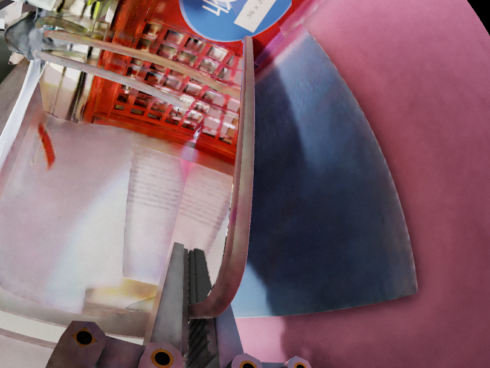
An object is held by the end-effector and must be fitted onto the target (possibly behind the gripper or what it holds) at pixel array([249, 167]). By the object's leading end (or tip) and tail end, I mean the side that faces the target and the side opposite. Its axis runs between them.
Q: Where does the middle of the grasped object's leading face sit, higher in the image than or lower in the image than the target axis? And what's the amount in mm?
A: lower, 8.3 mm
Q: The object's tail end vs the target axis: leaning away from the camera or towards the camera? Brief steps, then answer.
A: If it were straight, the object would be seen about 66° from end-on
It's seen about 80° from end-on
Its tail end leans 80 - 66 = 14° away from the camera, so its leading end points towards the camera
Answer: away
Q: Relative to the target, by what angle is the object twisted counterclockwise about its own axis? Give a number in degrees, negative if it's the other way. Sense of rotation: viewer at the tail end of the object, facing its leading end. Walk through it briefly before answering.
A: Across its leading end, its midline runs from (180, 320) to (224, 89)
Matched to the target, that would run from (179, 320) to (225, 87)
So it's rolled about 1° counterclockwise
Answer: +1
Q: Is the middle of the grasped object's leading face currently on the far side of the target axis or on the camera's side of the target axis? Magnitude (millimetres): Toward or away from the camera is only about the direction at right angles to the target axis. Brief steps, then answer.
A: Leading end at (211, 165), target at (249, 167)
Gap along the axis ≈ 23.4 mm
Pushed straight on, it lands at (239, 176)
Its miss has a component of 5.8 px away from the camera
Scale that way ≈ 0.78 px/mm
Offset = 5.8 / 0.78 = 7.4 mm
Answer: far side, 7.4 mm
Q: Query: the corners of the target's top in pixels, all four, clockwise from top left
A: (299, 20), (417, 296), (184, 316), (198, 136)
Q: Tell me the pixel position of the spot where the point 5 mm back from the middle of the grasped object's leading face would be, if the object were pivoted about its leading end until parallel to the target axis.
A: (204, 163)
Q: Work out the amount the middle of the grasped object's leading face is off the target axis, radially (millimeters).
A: 11.1 mm
